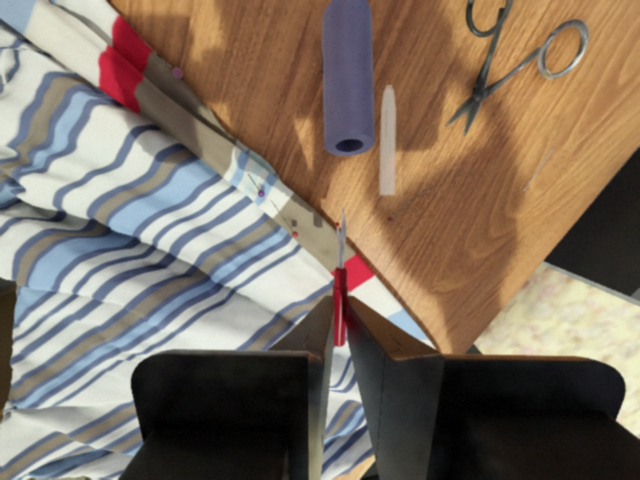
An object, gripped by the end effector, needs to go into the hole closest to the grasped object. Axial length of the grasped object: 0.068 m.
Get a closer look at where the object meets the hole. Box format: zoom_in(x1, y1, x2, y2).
zoom_in(240, 80, 450, 290)
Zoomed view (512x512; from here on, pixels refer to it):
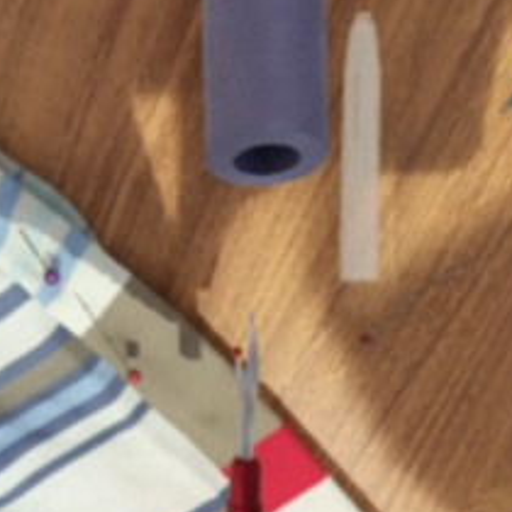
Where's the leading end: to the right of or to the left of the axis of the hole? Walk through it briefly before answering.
Leading end at (251, 309), hole at (266, 160)
Gap along the axis ≈ 25.5 mm
Pushed straight in, it lands at (248, 166)
Its miss has a component of 17.7 px to the left
Scale that way ≈ 5.75 px/mm
Offset = 17.7 / 5.75 = 3.1 mm
Answer: Left
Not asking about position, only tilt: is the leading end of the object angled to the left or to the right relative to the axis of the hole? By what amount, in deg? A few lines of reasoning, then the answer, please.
Leading end at (251, 309)
30 mm back along its center line: (246, 469)
If it were straight, that would be at (255, 480)
The difference has a component of 9.3 px to the left
At about 5.51 px/mm, that's 9.3 / 5.51 = 1.7 mm
Its rear end leans asin(1.7 / 30) = 3° that way, so its leading end points to the right
Answer: 3° right
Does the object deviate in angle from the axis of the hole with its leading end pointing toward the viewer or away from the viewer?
Toward
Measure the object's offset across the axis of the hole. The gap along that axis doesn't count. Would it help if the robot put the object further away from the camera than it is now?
No
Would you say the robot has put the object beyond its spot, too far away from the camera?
Yes
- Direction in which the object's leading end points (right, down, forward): [0.01, -0.97, -0.23]
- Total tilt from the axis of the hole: 15°
